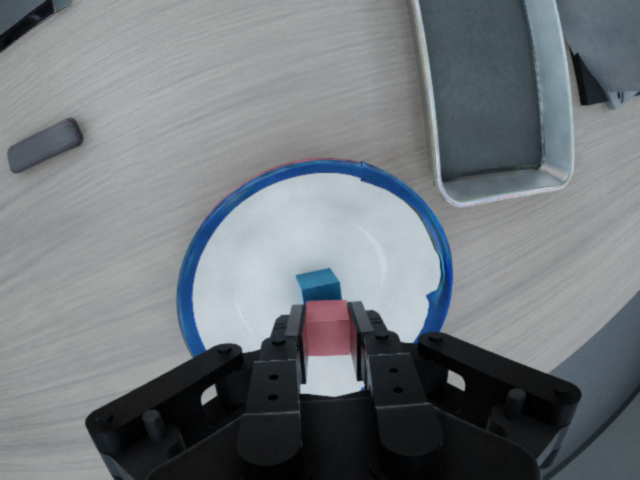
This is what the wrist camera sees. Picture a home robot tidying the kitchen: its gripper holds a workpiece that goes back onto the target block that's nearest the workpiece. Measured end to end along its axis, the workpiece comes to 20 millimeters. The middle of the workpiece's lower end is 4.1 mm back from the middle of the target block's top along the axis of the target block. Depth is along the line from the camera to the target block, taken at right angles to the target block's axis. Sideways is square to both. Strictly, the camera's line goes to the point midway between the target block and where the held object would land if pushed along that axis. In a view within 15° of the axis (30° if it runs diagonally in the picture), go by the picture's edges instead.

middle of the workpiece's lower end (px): [327, 317]
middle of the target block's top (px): [323, 303]
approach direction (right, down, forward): [-0.22, -0.27, 0.94]
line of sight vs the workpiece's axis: 30.3°
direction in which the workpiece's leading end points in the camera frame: [-0.01, -0.29, 0.96]
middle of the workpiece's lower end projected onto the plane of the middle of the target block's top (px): [325, 313]
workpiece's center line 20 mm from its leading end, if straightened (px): [337, 337]
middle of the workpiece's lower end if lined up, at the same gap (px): [325, 306]
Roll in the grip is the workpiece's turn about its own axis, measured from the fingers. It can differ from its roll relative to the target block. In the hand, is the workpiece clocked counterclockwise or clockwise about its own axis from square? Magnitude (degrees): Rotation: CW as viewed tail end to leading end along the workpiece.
clockwise, 0.8°
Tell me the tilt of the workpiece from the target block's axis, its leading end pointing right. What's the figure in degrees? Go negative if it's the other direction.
11.4
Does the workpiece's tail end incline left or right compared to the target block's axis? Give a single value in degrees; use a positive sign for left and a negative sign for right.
11.4
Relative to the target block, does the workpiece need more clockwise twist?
No.
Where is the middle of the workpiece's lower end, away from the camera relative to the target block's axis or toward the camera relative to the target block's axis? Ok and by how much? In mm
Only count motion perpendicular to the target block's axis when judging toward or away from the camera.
away, 6.1 mm
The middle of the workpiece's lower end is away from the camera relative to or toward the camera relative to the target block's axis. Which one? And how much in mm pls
away, 6.1 mm
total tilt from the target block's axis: 12.3°
